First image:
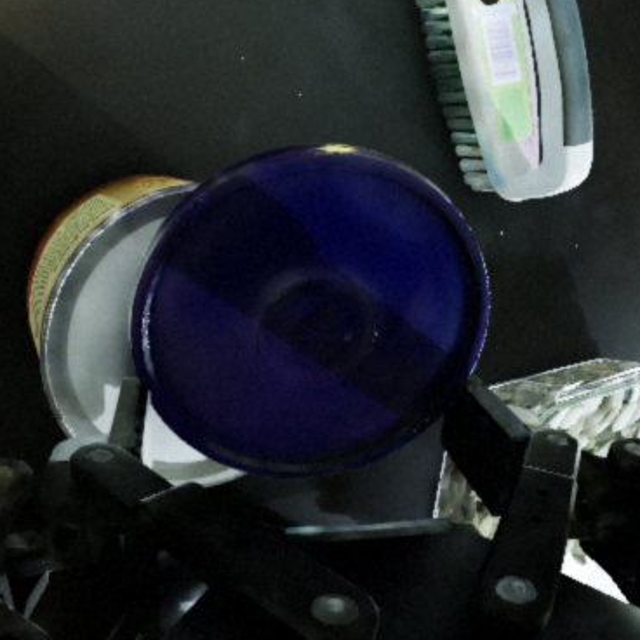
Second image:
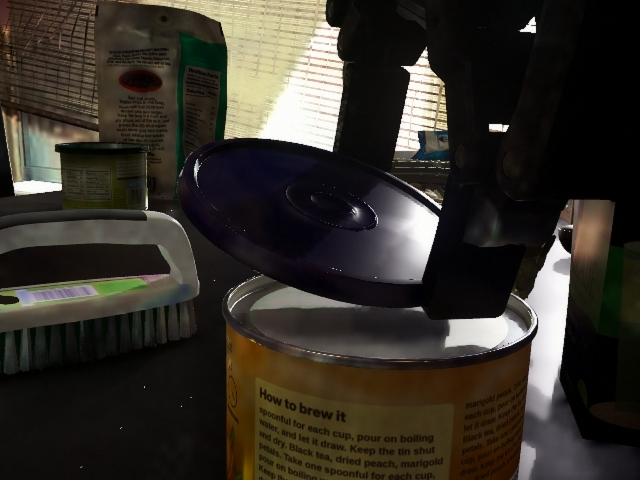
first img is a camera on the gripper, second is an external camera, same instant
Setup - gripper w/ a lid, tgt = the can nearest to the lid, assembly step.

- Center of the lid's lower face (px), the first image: [313, 325]
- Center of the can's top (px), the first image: [205, 348]
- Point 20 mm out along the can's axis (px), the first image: [234, 373]
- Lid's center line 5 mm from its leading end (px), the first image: [317, 334]
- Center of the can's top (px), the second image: [377, 300]
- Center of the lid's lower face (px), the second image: [325, 219]
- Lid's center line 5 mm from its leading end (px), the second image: [330, 205]
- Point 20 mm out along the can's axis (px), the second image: [380, 231]
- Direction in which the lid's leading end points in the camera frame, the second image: [-0.29, 0.85, 0.43]
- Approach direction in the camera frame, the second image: [-0.03, 0.98, 0.21]
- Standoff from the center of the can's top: 19.4 mm
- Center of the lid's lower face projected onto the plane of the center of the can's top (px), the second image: [323, 282]
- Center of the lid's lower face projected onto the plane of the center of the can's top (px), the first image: [278, 305]
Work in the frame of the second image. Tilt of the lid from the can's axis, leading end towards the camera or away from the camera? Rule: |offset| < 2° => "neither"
Away
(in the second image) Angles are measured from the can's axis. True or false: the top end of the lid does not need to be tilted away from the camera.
False
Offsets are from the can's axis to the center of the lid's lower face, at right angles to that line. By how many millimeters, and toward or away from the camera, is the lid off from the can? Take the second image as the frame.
16.8 mm away from the camera.
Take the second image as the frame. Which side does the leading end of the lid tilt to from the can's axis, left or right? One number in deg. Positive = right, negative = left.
-16
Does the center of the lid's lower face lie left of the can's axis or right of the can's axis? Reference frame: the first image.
Right
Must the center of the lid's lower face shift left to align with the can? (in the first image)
Yes
